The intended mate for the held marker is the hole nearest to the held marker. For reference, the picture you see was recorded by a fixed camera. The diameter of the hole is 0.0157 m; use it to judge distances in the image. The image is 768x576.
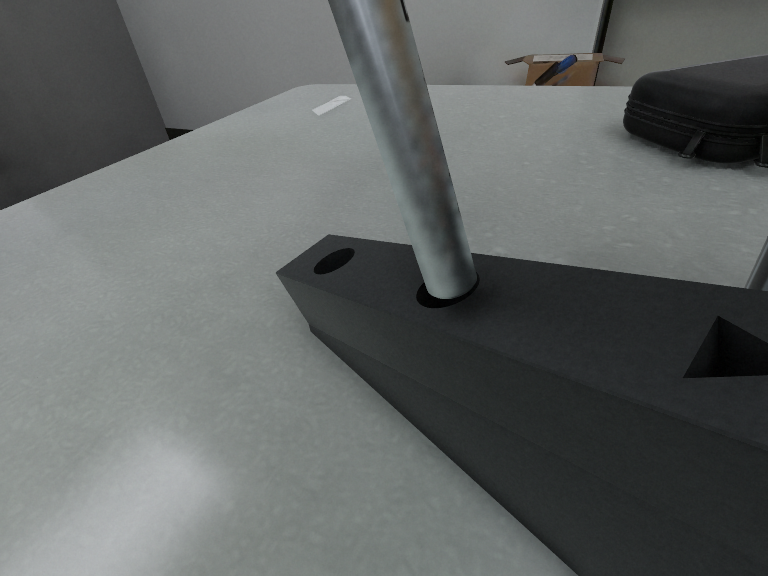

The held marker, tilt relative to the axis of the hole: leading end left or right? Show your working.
Leading end at [452, 286]
30 mm back along its center line: [411, 148]
If it were straight, that would be at [399, 152]
The difference has a component of 11.9 px right
At about 5.76 px/mm, that's 11.9 / 5.76 = 2.1 mm
Its back end leans asin(2.1 / 30) = 4° that way, so its leading end points left
Answer: left

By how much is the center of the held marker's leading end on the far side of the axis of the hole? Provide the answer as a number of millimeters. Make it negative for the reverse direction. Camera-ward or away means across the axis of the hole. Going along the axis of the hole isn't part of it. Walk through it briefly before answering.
Leading end at [452, 286], hole at [447, 286]
Gap along the axis ≈ 4.9 mm
Pushed straight in, it lands at [459, 303]
Its miss has a component of 20.5 px to the near side
Scale that way ≈ 2.41 px/mm
Offset = 20.5 / 2.41 = 8.5 mm
Answer: -8.5

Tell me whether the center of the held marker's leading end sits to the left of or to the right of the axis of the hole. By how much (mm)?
1.2 mm right

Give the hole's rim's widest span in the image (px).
67

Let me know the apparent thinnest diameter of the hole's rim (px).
35

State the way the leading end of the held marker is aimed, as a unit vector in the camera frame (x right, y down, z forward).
[0.33, 0.81, 0.49]
